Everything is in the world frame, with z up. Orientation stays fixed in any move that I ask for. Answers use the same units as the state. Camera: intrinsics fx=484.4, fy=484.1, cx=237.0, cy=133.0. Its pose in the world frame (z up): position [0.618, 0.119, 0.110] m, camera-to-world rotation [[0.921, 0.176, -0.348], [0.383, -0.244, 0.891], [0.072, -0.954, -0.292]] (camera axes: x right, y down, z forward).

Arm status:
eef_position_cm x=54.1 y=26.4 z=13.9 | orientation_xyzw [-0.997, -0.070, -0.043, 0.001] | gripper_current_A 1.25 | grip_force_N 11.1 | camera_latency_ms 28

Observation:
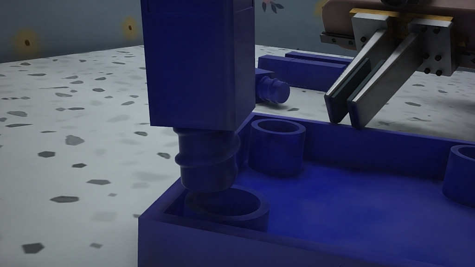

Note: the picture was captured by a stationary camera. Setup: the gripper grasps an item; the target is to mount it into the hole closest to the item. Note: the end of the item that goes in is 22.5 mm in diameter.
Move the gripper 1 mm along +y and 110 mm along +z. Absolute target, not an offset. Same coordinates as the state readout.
x=54.1 y=26.5 z=24.9
